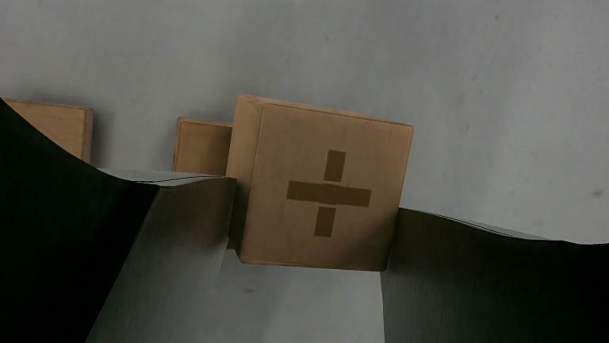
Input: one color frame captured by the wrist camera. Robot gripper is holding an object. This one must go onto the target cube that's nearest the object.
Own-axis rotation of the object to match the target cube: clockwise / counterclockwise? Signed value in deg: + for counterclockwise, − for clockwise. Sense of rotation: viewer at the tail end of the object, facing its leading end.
1

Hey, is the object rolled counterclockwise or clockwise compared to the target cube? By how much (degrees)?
Clockwise, 1°

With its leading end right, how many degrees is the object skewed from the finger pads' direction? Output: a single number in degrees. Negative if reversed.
-17

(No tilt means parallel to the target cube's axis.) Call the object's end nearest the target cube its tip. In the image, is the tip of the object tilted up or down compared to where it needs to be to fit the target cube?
up

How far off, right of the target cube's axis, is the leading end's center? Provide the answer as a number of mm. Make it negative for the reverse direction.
12.2

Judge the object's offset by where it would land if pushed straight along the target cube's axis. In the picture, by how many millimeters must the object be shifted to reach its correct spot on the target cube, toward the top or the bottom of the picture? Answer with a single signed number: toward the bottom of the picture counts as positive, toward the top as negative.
+6.3 mm
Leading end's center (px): [289, 164]
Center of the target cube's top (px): [237, 190]
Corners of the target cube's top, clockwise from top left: [179, 120], [305, 135], [289, 254], [166, 247]
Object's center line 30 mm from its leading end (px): [330, 194]
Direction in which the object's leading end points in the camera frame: [-0.28, -0.19, 0.94]

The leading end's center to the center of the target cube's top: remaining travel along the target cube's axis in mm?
Unclear from nearly end-on: roughly 0 to 10 mm. A look from the side would settle it.
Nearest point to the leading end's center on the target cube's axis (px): [238, 192]
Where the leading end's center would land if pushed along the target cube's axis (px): [286, 162]
